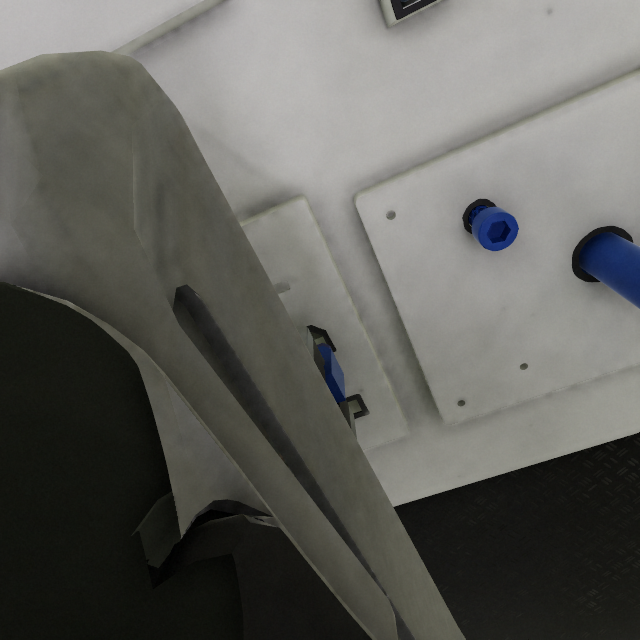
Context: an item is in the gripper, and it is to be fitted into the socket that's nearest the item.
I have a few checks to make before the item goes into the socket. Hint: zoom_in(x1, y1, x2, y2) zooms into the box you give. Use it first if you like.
zoom_in(230, 300, 360, 430)
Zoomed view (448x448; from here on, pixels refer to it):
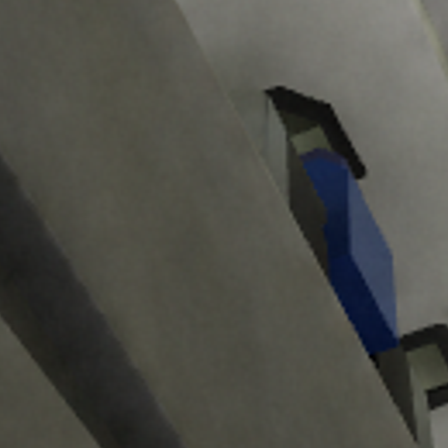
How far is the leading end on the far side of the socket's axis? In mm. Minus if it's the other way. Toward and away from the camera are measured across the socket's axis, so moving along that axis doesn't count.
-1.9
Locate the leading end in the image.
x=281, y=194
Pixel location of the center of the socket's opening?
x=251, y=160
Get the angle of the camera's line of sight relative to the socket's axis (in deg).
30 degrees
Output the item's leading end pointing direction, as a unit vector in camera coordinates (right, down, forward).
[0.01, -0.46, 0.89]
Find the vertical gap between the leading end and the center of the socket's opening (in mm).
10.6 mm
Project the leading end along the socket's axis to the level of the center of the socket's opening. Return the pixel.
x=283, y=147
